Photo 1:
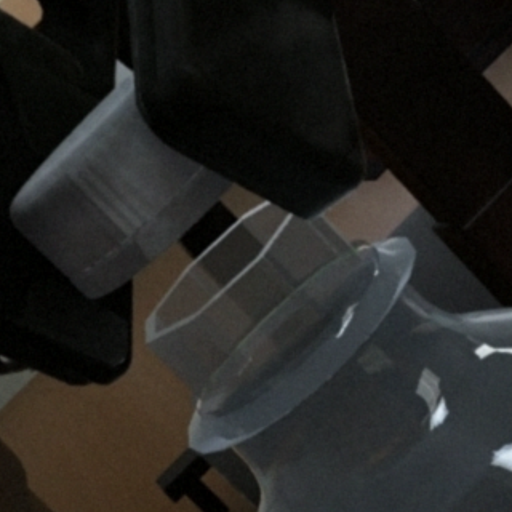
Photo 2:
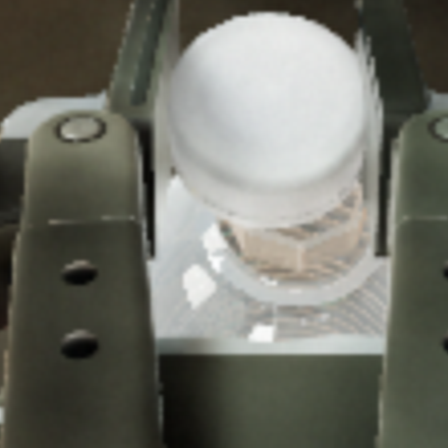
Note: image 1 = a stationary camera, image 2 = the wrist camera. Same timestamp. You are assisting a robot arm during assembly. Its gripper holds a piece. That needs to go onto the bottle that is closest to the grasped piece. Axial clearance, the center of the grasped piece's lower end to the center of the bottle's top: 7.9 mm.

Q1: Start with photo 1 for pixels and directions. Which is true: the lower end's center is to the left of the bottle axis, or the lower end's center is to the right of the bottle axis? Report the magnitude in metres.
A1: right, 0.0022 m
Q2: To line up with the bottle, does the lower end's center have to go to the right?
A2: no
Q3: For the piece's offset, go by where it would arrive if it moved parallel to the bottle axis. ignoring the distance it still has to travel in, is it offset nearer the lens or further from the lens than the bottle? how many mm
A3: nearer the lens, 4.1 mm
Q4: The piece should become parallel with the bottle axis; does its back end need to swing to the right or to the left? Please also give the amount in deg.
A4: right, 1 degree
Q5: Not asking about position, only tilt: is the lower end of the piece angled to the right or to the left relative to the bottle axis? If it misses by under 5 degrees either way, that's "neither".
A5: neither
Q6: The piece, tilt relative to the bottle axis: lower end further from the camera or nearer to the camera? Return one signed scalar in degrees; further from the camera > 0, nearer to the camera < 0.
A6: 0
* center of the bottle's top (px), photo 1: (221, 262)
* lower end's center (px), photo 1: (189, 196)
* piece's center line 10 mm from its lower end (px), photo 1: (118, 125)
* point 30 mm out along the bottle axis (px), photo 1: (18, 51)
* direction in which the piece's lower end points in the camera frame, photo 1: [0.71, 0.69, 0.12]
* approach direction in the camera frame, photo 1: [0.69, 0.71, 0.13]
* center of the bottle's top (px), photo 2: (296, 177)
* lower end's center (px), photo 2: (268, 138)
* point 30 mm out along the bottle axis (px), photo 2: (300, 72)
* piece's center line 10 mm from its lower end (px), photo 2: (269, 103)
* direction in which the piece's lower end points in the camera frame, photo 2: [-0.01, 0.53, 0.85]
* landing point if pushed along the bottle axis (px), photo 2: (268, 163)
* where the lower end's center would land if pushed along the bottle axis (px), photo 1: (243, 253)
